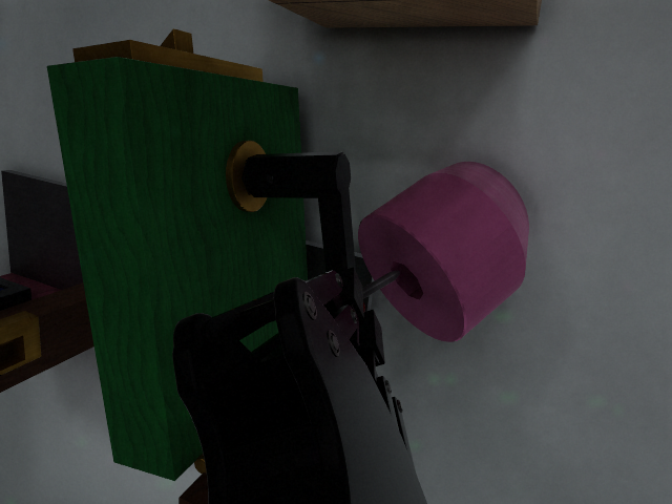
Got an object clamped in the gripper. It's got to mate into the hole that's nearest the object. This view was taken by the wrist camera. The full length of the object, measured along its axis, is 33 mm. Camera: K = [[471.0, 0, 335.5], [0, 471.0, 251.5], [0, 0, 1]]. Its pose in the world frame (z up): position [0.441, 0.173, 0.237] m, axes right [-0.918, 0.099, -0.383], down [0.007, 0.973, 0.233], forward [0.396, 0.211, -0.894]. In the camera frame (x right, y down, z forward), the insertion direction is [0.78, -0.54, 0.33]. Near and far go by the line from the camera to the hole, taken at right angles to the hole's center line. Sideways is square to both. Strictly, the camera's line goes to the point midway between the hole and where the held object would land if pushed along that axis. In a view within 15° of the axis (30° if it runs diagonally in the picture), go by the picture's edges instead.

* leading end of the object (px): (399, 271)
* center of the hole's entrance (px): (406, 280)
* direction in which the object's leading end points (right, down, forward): [0.85, -0.49, 0.19]
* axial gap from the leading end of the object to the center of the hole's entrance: 0.33 cm
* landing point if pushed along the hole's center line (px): (406, 266)
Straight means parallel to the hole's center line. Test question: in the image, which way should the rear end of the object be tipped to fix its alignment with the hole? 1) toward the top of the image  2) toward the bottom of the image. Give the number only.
2
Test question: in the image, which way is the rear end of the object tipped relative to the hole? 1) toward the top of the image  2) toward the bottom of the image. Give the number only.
1
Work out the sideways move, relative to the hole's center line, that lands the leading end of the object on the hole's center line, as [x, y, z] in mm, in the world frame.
[1.8, 6.7, -5.0]
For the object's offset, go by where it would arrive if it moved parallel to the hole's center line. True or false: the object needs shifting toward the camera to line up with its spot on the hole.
False
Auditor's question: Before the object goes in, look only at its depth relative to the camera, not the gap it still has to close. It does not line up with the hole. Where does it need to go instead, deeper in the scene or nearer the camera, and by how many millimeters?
Deeper in the scene, 7.6 mm
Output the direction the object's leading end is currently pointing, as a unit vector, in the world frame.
[-0.71, -0.35, -0.61]
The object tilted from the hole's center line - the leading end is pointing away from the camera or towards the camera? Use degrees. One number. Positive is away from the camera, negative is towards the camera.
-8
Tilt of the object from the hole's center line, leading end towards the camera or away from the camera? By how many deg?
towards, 8 degrees
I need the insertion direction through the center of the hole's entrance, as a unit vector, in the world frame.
[-0.59, -0.38, -0.72]
